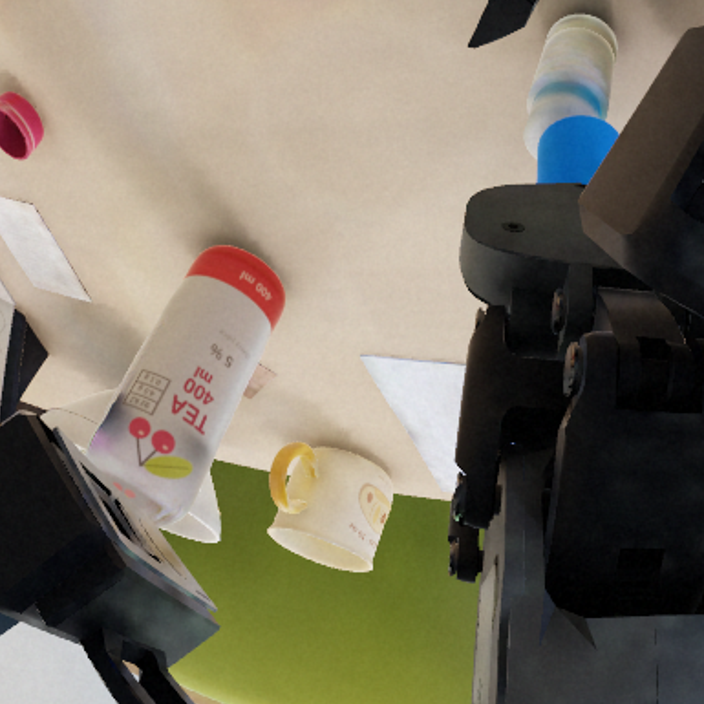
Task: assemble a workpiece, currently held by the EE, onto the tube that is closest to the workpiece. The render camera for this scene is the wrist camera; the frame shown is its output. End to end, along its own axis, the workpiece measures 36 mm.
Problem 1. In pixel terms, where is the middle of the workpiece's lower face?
(580, 148)
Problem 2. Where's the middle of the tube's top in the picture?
(559, 141)
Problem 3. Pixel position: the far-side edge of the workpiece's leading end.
(573, 180)
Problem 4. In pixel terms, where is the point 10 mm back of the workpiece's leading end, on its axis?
(581, 172)
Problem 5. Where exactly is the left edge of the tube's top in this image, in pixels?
(522, 134)
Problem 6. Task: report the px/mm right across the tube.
3.4
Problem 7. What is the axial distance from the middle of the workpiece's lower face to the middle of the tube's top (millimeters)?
5
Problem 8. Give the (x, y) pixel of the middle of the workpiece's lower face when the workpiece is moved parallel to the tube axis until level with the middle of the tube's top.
(582, 138)
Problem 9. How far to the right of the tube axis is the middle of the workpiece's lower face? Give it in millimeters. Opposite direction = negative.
+6
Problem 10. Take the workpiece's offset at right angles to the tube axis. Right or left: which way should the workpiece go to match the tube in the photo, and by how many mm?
Left, 6 mm
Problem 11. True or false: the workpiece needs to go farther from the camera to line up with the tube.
True
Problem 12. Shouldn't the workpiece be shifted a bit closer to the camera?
No
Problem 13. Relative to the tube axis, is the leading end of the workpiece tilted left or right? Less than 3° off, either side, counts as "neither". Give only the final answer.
Left
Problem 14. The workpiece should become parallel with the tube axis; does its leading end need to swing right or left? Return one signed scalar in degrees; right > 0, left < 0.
+8
